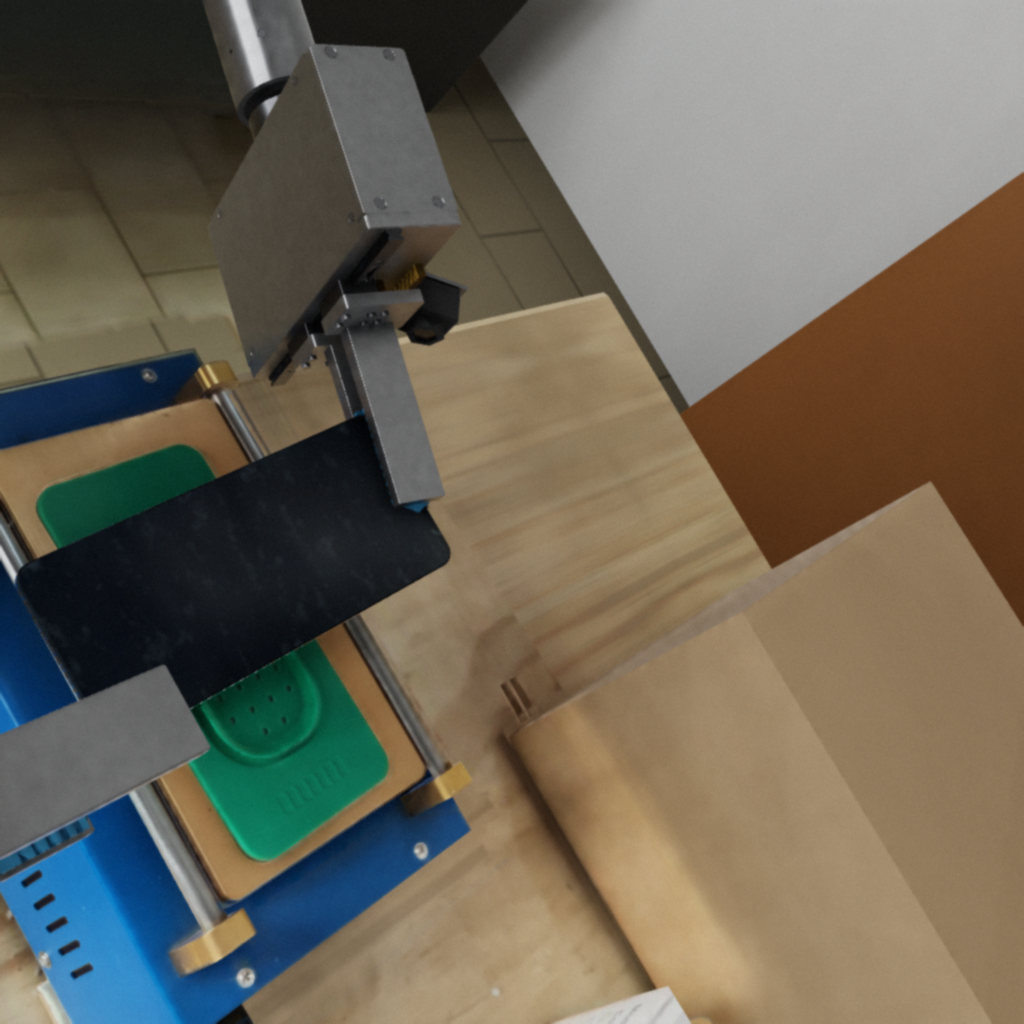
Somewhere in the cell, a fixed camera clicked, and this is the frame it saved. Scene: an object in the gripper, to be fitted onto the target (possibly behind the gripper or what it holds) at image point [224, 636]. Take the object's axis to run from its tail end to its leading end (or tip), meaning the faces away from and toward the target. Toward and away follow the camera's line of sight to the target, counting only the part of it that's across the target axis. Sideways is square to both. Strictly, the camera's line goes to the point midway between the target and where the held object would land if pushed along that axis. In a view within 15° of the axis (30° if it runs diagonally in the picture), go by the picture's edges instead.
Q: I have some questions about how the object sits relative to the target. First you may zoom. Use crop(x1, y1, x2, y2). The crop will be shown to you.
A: crop(0, 330, 610, 940)
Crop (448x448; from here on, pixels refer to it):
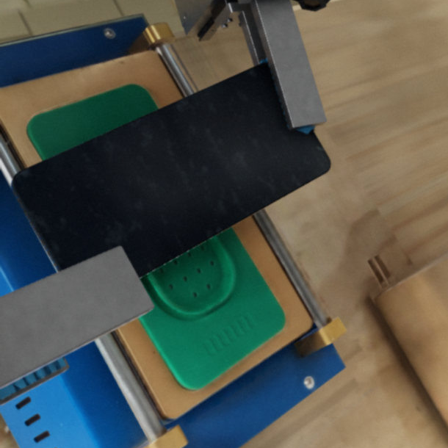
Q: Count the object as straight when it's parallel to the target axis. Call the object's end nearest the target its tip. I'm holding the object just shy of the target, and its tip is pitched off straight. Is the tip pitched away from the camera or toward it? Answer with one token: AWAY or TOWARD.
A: AWAY
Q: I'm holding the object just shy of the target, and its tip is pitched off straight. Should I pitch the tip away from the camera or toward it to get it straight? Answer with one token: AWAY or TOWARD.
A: TOWARD
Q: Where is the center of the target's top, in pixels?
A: (164, 225)
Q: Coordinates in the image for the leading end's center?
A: (183, 174)
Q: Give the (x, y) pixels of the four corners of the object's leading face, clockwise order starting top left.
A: (5, 179), (268, 61), (332, 170), (80, 311)
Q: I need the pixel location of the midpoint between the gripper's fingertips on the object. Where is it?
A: (302, 129)
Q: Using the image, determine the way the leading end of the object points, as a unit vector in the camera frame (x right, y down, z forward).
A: [-0.48, 0.32, 0.82]
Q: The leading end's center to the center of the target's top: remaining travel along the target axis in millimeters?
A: 36.1 mm
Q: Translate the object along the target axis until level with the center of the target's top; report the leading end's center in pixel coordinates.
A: (152, 201)
